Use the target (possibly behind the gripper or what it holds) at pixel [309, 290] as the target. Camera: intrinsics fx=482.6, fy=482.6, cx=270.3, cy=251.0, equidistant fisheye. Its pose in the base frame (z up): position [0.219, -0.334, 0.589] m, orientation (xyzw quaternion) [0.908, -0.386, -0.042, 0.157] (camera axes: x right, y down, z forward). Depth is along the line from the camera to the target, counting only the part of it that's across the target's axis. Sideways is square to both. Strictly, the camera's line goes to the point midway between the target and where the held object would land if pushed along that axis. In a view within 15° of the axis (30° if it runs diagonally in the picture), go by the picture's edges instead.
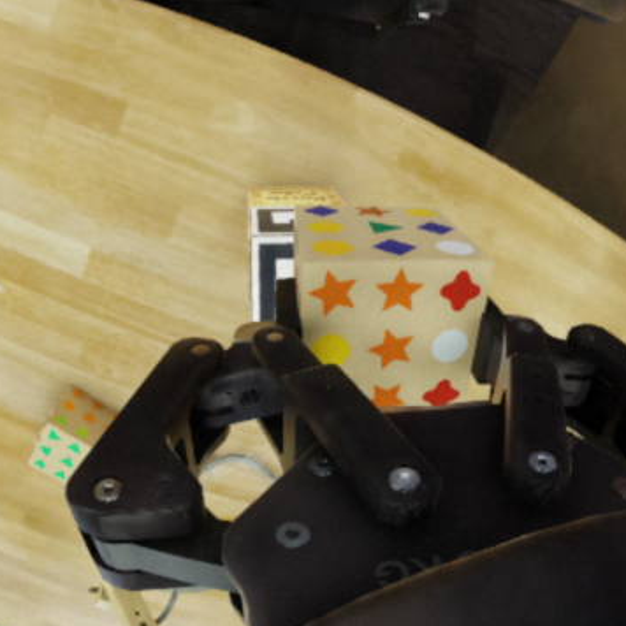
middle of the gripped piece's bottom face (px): [363, 274]
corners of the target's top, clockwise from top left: [249, 235], [370, 233], [362, 339], [251, 343]
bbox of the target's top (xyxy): [249, 233, 370, 343]
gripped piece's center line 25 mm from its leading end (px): [374, 301]
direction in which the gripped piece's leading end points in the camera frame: [0.02, -0.35, 0.94]
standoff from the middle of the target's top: 32.1 mm
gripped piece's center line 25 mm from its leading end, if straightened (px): [379, 299]
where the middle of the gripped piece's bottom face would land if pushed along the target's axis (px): [348, 249]
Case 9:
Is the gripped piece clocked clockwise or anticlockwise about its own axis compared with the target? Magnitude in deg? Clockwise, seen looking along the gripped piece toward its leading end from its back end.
0°
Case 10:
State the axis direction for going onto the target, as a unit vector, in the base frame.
[0.00, 0.00, -1.00]
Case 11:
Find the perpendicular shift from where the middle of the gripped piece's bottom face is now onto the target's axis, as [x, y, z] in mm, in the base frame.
[-26.9, -1.8, 0.0]
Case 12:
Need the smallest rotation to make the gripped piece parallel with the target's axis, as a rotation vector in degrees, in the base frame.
[1, 4, 0]
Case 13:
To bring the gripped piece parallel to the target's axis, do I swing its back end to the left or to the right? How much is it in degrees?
4° right
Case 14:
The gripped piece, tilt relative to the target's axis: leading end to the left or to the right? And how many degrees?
4° right
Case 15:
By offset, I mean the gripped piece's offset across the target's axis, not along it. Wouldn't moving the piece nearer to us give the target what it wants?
No
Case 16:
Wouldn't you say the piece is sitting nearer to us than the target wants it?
Yes
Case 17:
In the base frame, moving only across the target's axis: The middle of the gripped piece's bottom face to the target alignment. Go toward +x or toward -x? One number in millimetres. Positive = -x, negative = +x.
26.9
